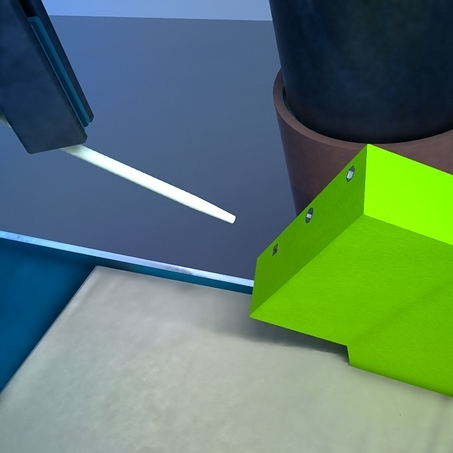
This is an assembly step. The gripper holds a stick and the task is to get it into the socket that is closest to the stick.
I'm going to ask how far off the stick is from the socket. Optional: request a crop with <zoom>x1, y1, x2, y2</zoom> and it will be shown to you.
<zoom>180, 140, 380, 340</zoom>
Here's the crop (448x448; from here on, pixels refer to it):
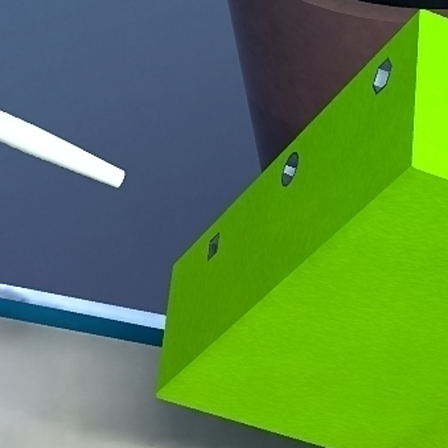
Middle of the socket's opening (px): (289, 169)
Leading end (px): (122, 180)
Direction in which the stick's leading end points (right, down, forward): [0.87, 0.38, 0.30]
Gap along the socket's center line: 27.7 mm
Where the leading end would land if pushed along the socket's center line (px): (264, 226)
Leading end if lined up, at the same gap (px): (146, 120)

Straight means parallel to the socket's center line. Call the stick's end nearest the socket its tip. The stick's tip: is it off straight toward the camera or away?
Away, by 4°.

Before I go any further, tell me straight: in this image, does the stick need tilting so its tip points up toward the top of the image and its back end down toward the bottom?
Yes

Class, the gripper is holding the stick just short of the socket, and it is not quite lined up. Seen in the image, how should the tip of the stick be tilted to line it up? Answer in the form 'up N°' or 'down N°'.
up 6°

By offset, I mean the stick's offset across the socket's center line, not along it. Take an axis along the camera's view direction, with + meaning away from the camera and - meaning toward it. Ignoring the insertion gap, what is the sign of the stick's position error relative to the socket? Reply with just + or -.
+

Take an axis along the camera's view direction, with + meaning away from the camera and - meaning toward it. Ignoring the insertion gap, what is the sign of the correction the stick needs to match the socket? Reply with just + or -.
-

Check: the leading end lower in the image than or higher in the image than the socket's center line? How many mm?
Lower, 11.1 mm
